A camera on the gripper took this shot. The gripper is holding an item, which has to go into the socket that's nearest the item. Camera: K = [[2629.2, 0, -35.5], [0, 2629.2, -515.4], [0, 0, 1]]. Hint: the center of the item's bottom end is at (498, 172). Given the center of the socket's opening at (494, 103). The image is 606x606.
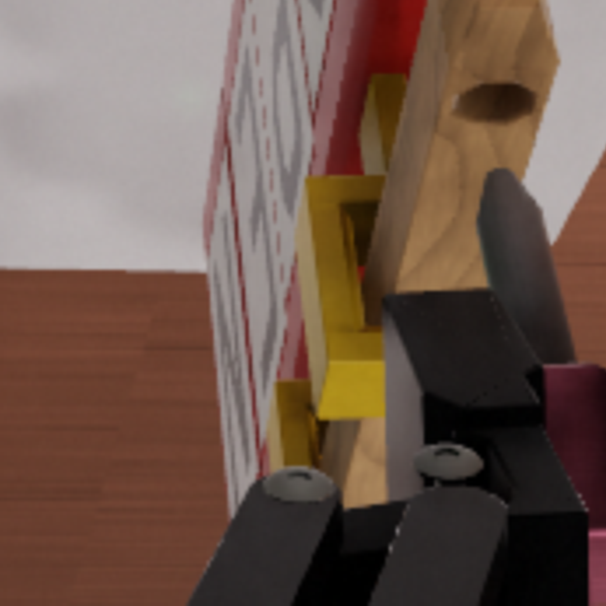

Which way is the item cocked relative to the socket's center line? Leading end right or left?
Left
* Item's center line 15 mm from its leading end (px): (537, 349)
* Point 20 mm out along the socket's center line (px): (537, 336)
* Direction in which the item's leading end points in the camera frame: [-0.06, -0.71, 0.70]
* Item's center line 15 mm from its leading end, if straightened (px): (531, 352)
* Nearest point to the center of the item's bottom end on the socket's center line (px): (507, 177)
